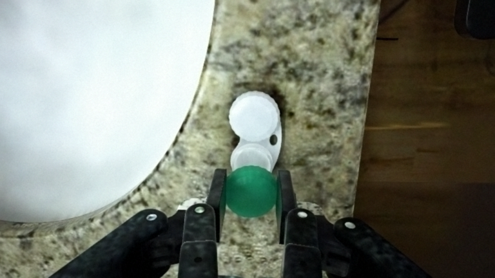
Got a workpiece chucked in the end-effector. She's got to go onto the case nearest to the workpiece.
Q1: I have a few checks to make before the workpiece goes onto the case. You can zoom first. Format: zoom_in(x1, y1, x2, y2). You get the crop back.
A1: zoom_in(200, 110, 300, 210)
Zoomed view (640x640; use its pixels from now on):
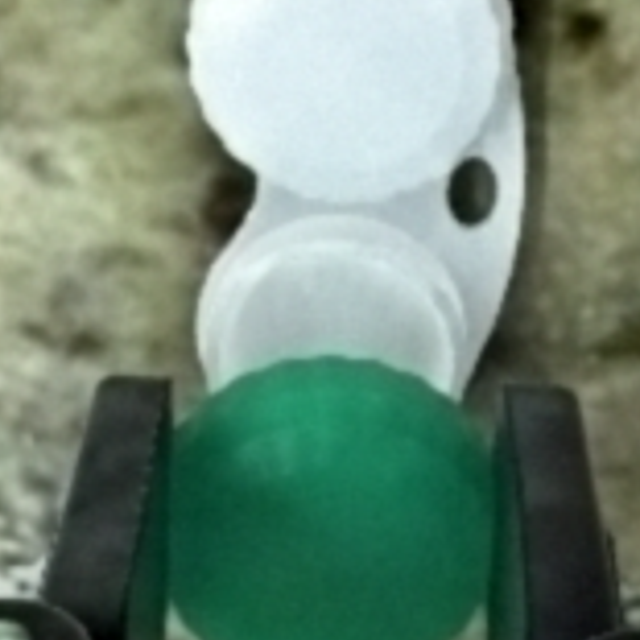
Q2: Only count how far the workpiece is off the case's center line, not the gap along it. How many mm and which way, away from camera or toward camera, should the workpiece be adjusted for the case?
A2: 4.1 mm toward the camera.
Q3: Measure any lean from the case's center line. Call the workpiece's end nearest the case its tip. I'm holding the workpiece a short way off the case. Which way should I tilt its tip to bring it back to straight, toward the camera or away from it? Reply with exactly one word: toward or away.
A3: away
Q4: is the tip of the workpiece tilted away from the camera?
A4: no
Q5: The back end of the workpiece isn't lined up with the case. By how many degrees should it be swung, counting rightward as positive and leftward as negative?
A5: -4.5°
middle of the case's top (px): (335, 362)
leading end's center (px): (325, 502)
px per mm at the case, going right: 9.8
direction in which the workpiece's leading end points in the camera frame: [-0.03, -0.43, 0.90]
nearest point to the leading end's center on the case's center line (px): (328, 463)
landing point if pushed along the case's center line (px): (331, 399)
